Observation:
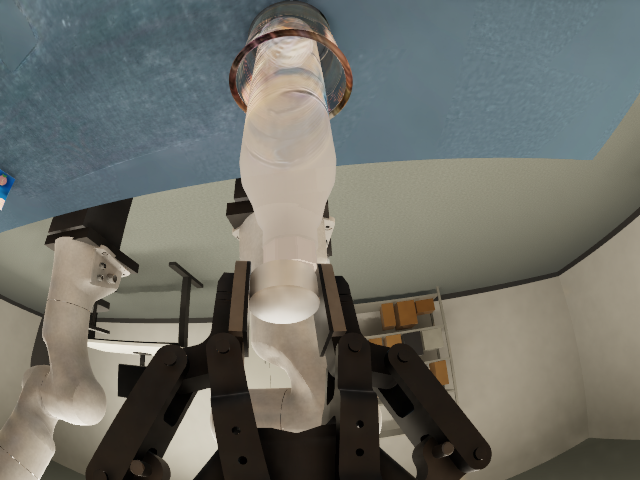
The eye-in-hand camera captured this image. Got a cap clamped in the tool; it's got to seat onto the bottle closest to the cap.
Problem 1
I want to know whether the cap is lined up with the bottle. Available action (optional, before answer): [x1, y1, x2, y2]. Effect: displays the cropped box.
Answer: [210, 230, 330, 350]
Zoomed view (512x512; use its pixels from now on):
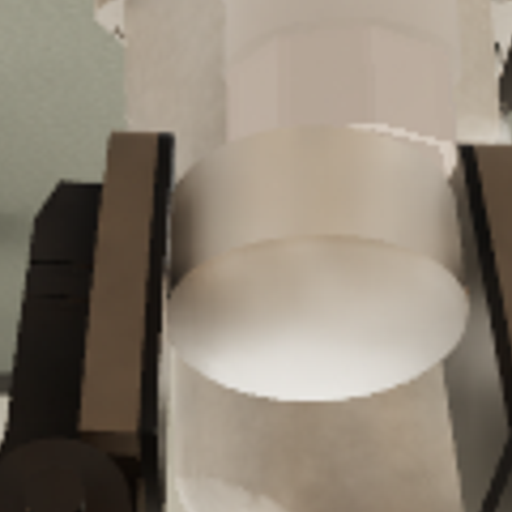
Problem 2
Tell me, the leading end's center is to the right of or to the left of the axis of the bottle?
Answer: Left
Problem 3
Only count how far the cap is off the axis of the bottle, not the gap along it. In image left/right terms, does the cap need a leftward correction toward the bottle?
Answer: No
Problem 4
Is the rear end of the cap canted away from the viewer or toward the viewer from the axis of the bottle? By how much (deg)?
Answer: Toward, 16.8°
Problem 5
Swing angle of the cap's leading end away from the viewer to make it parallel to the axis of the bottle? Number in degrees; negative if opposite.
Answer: -16.8
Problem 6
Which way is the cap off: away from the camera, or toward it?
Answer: away
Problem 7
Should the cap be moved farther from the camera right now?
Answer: No
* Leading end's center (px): [312, 220]
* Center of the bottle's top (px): [346, 172]
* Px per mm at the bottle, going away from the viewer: 3.6
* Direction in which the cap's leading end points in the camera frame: [-0.11, -0.71, 0.70]
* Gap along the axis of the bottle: 4 mm
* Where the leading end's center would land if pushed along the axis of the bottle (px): [310, 181]
